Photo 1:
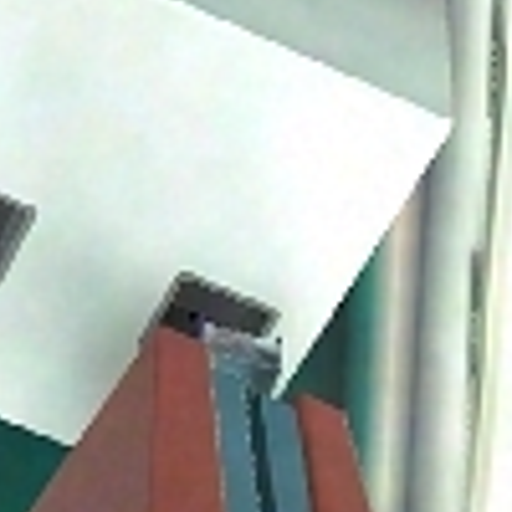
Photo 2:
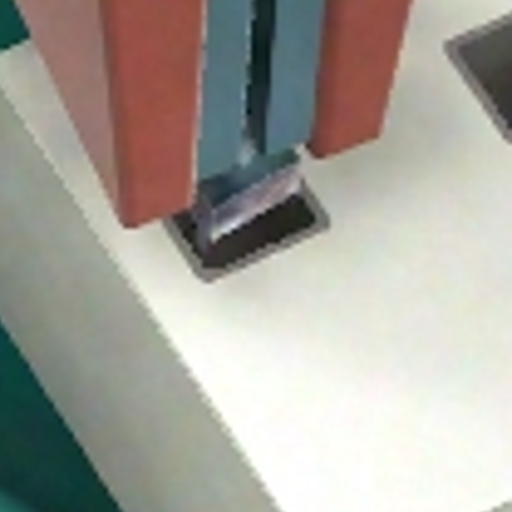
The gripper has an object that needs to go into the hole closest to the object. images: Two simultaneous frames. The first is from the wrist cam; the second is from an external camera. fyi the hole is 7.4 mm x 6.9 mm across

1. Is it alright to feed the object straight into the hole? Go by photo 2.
No. Swing the object's rear end 3 degrees away from the viewer, pivoting on its leading end. Twist it 5 degrees clockwise, as seen from its rear end. Move the object 0.6 mm to the right and 1.5 mm away from the viewer. Then push it straight in.
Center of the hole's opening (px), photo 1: (208, 328)
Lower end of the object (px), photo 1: (227, 352)
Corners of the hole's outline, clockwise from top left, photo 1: (184, 278), (272, 314), (232, 378), (146, 342)
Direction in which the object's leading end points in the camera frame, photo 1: [0.02, -0.55, 0.84]
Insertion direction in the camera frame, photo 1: [0.07, -0.58, 0.81]
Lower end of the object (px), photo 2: (224, 191)
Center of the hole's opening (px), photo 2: (234, 203)
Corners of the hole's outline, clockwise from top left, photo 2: (149, 184), (261, 134), (320, 222), (207, 273)
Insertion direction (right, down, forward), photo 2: [0.00, 0.56, 0.83]
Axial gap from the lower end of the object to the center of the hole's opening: 3.3 mm
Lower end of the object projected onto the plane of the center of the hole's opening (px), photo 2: (222, 224)
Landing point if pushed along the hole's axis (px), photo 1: (229, 326)
